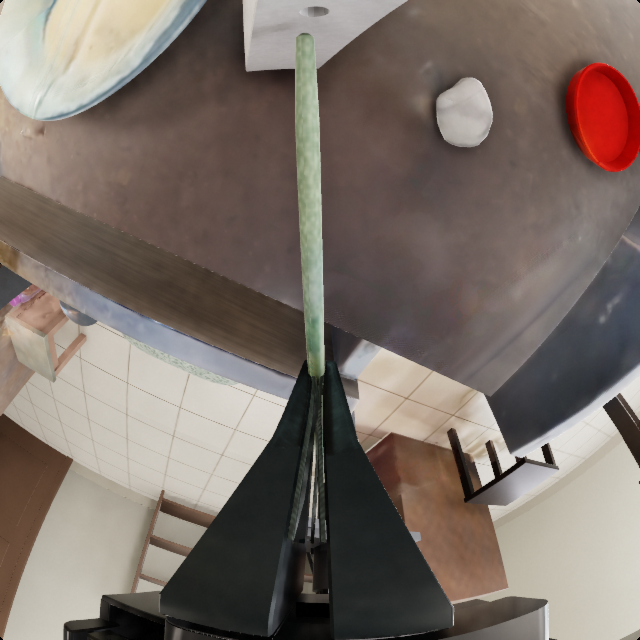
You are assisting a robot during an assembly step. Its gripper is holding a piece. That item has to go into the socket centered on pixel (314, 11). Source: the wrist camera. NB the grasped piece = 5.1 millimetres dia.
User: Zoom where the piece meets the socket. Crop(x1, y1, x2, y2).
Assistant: crop(230, 0, 410, 180)
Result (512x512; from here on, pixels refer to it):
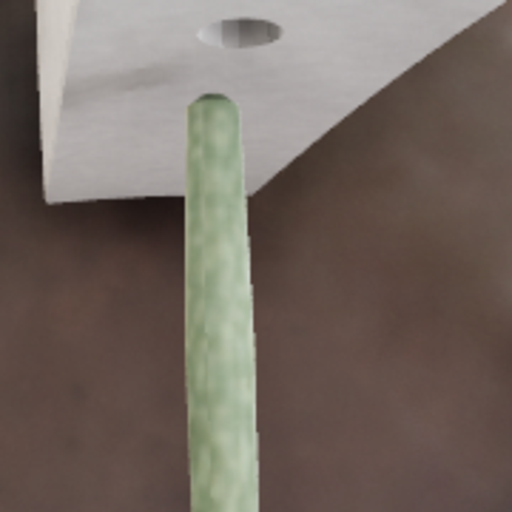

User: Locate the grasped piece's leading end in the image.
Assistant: (212, 97)

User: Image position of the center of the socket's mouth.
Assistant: (240, 33)

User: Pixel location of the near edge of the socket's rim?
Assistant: (240, 18)

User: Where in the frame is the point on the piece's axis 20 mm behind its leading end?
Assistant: (219, 331)

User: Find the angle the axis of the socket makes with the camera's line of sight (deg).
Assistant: 66°

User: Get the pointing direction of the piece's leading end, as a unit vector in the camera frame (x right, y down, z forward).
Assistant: [-0.02, -0.84, -0.53]

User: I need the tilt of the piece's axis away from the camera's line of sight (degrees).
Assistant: 70°

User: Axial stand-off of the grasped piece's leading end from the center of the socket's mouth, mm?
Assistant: 3.3 mm

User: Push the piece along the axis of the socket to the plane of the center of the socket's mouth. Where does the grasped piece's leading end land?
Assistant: (210, 61)

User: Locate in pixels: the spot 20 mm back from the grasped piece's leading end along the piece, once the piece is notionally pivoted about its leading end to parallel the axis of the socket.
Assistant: (225, 331)

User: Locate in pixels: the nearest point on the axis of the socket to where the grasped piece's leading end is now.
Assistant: (242, 71)

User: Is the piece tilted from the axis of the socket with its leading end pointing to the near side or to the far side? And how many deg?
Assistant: 0°

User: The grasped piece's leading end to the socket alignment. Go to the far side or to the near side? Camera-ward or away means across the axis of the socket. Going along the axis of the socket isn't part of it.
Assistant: Near side

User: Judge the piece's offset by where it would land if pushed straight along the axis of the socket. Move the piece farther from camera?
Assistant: No
